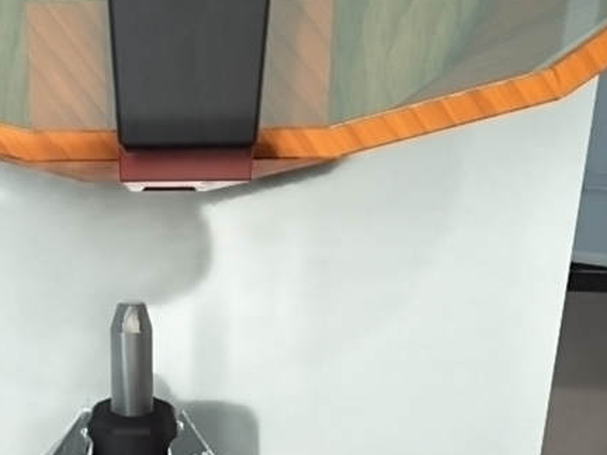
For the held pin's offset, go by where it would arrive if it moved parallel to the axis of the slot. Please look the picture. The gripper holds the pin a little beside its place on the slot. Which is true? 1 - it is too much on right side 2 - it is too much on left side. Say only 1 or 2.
2
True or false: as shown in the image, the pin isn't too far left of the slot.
False
